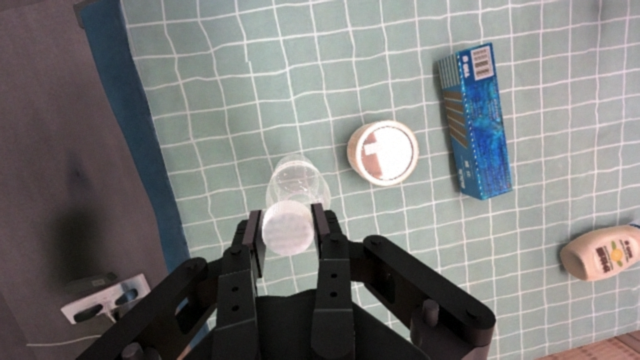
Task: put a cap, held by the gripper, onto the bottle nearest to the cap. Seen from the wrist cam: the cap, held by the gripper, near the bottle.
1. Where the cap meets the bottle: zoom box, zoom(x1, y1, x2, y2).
zoom(220, 160, 340, 280)
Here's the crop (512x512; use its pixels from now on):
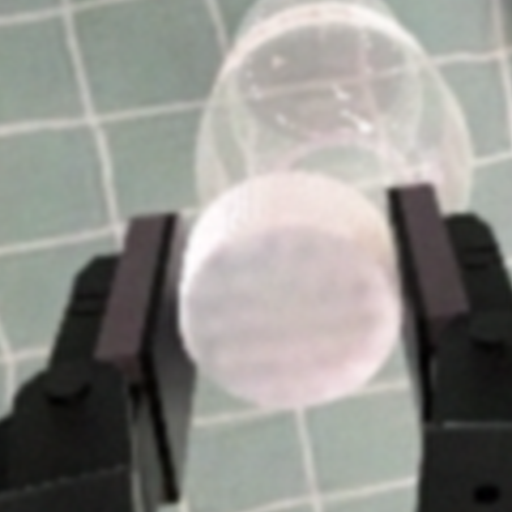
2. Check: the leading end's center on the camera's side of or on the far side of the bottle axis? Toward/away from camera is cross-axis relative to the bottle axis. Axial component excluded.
Camera's side
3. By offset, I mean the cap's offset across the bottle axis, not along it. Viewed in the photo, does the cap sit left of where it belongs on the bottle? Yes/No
Yes
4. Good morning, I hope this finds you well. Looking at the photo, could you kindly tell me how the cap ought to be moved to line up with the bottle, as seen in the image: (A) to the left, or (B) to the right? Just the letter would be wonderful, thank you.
B
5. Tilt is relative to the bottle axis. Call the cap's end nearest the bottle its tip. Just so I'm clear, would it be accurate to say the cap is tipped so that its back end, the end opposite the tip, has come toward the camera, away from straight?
No
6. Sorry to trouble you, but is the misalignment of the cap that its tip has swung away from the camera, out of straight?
No
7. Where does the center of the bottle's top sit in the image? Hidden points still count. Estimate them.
(345,235)
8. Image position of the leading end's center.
(291,266)
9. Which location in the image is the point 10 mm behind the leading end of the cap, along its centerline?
(292,303)
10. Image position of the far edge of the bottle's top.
(349,307)
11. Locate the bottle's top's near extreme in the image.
(340,162)
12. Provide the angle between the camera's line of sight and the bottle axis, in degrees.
17
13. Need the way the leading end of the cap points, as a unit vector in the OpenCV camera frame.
[-0.10, -0.36, 0.93]
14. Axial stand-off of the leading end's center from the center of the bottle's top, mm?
Unclear from this far: roughly 23 to 45 mm. A closer look would settle it.
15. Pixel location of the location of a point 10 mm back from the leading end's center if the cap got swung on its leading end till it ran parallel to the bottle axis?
(291,289)
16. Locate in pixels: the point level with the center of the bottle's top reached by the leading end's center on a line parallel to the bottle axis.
(292,203)
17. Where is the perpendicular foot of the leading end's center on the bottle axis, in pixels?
(354,304)
